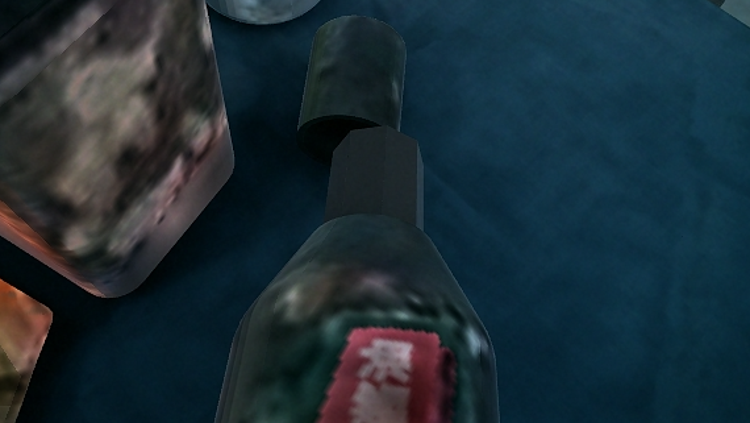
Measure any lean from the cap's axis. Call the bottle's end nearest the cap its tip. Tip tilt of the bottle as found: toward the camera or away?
As found, the tip is tilted 13° away from the camera.

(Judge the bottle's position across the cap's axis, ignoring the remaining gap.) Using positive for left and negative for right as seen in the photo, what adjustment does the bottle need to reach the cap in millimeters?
+8 mm

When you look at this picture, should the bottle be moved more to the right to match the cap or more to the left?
left

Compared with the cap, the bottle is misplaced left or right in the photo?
Right

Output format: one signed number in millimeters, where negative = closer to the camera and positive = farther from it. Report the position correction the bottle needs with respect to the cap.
11
